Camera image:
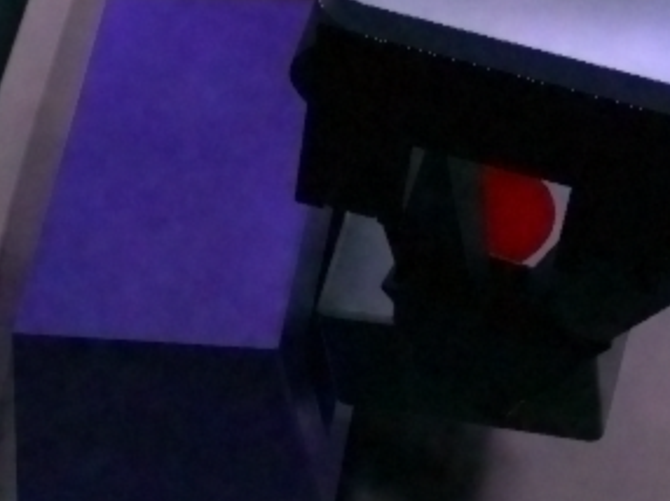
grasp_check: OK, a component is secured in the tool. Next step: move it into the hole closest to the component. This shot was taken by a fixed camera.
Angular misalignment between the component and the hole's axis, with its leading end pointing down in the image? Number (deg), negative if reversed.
-3

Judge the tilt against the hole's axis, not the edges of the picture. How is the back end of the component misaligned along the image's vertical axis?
Tilted down

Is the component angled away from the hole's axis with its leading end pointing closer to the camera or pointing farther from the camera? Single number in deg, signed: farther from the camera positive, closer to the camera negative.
2

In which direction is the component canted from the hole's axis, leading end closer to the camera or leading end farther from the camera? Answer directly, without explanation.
Farther

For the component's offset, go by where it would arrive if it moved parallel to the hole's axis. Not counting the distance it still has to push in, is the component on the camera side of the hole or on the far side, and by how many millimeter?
On the far side, 3 mm.

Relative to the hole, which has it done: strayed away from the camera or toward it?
away
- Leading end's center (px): [356, 248]
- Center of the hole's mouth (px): [340, 276]
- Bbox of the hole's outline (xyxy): [303, 110, 374, 443]
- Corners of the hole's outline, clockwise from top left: [353, 110], [374, 209], [328, 443], [303, 350]
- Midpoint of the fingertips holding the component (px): [499, 286]
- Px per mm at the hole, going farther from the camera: 1.6
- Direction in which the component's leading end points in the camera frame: [-0.98, -0.12, 0.14]
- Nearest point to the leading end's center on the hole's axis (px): [350, 276]
